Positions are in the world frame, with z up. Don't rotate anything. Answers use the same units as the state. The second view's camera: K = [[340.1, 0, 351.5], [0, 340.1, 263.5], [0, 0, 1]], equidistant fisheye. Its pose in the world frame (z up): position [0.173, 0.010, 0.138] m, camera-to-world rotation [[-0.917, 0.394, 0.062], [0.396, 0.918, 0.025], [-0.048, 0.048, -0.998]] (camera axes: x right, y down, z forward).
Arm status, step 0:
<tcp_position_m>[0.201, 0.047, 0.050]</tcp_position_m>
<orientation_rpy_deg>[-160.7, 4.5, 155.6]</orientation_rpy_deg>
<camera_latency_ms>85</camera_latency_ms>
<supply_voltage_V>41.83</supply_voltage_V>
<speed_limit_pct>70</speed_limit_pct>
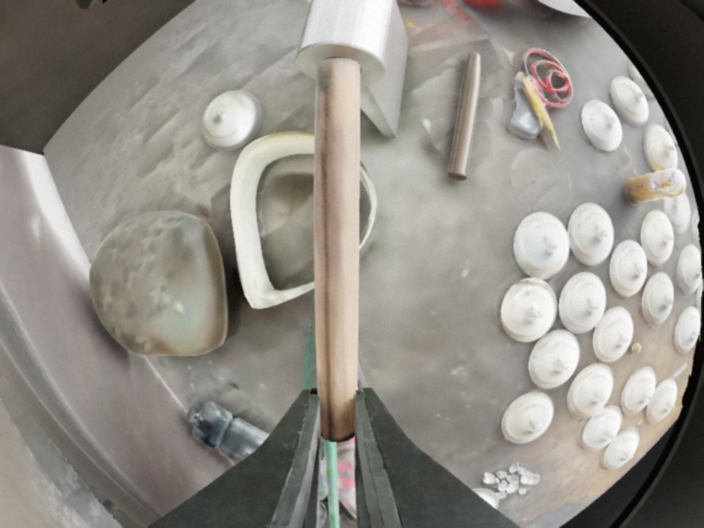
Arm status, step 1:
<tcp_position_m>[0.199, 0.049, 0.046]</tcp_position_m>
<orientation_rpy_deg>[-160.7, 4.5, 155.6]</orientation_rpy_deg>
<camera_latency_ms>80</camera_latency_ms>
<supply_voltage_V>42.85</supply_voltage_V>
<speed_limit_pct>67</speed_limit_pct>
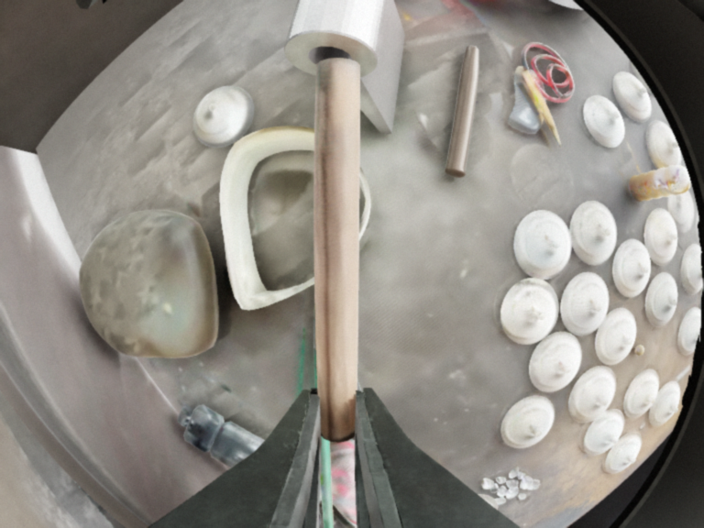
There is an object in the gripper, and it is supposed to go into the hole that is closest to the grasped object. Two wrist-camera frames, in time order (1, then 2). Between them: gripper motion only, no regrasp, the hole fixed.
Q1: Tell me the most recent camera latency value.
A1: 80 ms
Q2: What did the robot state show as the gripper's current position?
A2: [0.199, 0.049, 0.046]
